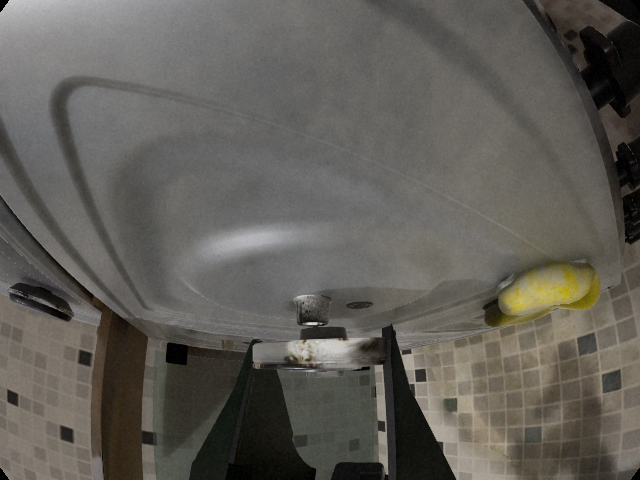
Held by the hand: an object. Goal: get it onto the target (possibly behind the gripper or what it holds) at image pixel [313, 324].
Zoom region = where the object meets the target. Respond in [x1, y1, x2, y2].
[260, 310, 360, 410]
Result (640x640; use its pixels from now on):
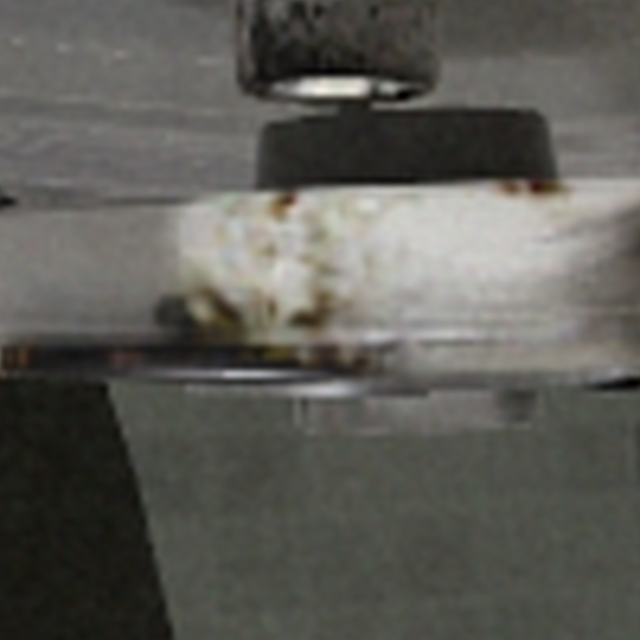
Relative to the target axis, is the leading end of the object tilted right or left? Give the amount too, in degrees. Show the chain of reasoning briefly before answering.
Leading end at (403, 127)
20 mm back along its center line: (413, 388)
If it were straight, that would be at (408, 388)
The difference has a component of 5.3 px right
At about 13.67 px/mm, that's 5.3 / 13.67 = 0.4 mm
Its back end leans asin(0.4 / 20) = 1° that way, so its leading end points left
Final answer: 1° left
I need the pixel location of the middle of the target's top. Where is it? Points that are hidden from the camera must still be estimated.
(339, 92)
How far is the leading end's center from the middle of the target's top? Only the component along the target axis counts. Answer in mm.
2.3 mm
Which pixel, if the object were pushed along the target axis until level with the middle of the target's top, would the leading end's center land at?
(402, 98)
